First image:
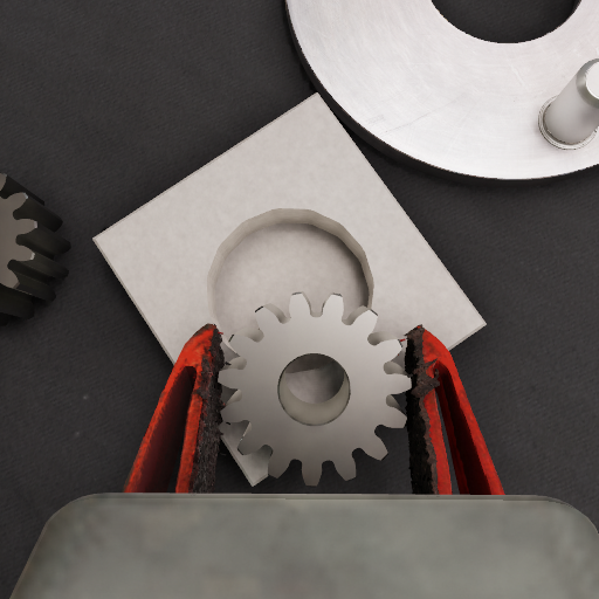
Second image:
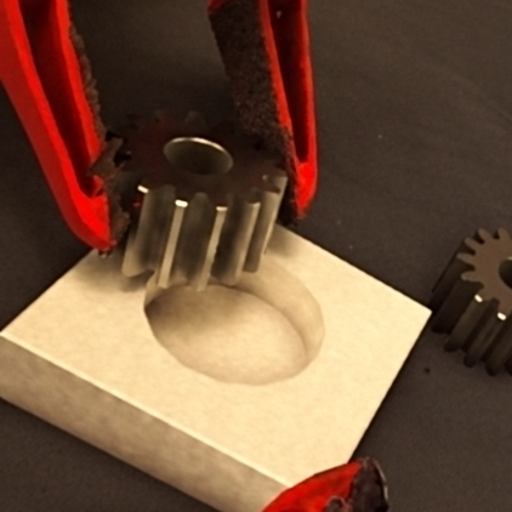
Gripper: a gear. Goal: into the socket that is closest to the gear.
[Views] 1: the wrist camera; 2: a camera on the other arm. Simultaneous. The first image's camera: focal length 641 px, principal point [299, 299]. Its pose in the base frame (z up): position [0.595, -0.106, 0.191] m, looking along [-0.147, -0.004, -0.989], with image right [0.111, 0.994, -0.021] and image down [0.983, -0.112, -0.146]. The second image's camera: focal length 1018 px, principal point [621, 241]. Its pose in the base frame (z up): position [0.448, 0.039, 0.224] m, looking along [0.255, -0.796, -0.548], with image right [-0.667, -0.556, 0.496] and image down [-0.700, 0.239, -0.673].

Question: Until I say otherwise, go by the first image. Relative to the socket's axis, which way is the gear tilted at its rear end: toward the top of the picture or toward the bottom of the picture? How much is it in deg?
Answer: 9.6° down
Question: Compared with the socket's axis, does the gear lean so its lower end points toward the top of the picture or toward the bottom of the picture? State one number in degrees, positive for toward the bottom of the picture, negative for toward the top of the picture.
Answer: -9.6
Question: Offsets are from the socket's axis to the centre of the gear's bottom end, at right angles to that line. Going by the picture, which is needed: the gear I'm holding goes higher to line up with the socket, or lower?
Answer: higher
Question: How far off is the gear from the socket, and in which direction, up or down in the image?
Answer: 22.8 mm down
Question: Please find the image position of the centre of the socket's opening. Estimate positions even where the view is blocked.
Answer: [289, 288]
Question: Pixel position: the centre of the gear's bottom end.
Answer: [314, 373]
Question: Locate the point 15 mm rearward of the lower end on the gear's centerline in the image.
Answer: [314, 382]
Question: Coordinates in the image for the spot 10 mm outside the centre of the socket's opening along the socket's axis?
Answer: [288, 282]
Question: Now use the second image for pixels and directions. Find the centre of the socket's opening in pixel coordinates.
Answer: [238, 313]
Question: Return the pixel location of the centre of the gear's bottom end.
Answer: [179, 237]
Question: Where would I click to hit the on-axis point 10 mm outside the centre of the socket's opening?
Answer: [250, 288]
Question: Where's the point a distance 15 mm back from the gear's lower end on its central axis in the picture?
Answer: [190, 190]
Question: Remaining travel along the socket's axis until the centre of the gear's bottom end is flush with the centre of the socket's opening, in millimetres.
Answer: 5.7 mm
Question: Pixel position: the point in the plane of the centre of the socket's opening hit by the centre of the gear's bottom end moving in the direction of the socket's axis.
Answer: [173, 253]
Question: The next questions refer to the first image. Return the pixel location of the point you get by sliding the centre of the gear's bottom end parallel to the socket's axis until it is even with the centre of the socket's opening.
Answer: [314, 374]
